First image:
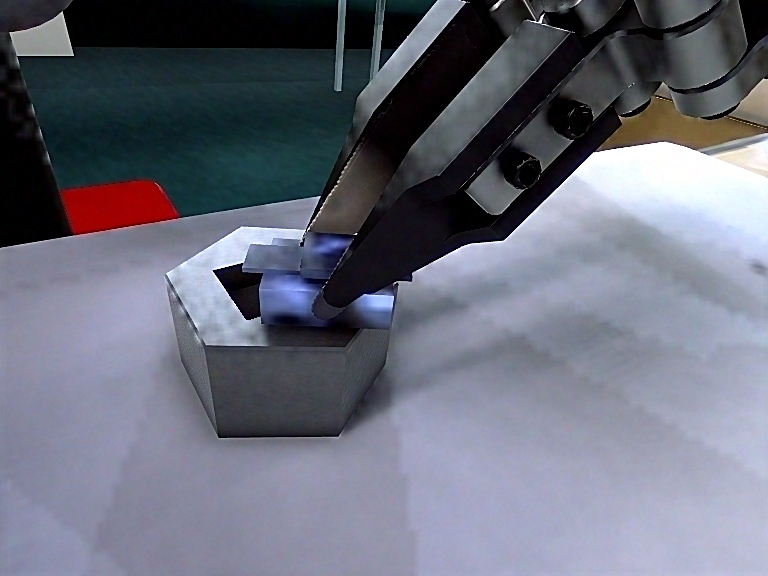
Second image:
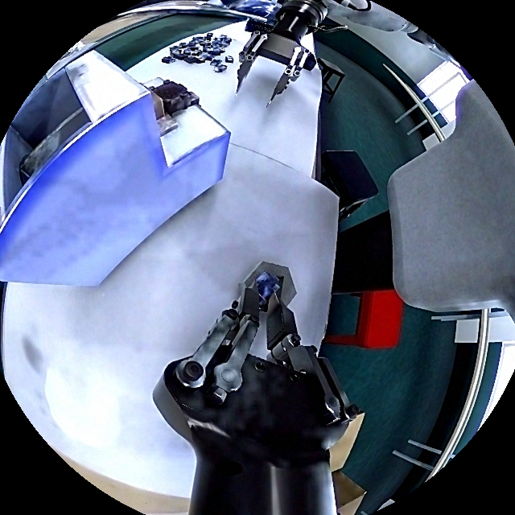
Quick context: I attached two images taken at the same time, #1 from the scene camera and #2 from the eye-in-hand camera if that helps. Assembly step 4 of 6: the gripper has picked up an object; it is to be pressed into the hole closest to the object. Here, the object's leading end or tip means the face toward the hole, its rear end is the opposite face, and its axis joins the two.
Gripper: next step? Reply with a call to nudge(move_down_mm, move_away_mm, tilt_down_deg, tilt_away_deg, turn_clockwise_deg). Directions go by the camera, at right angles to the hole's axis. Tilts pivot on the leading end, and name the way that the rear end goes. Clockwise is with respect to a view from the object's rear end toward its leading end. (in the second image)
nudge(-1.0, 12.4, 0, -1, -33)
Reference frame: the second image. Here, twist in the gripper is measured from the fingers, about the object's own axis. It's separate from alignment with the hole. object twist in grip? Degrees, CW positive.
+17°
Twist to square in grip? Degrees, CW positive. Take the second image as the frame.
-17°
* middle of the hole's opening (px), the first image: x=285, y=277
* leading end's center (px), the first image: x=328, y=298
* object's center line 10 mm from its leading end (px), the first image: x=329, y=260
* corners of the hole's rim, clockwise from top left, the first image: x=212, y=270, x=316, y=244, x=357, y=285, x=246, y=320
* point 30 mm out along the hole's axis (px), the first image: x=284, y=151
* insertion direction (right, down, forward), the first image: [-0.12, 0.80, 0.59]
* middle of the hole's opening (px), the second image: x=272, y=288
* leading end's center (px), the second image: x=259, y=290
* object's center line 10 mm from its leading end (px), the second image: x=263, y=290
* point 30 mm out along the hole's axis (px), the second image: x=286, y=286
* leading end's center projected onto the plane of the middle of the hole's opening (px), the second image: x=259, y=290
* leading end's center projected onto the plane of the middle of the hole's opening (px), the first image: x=328, y=299
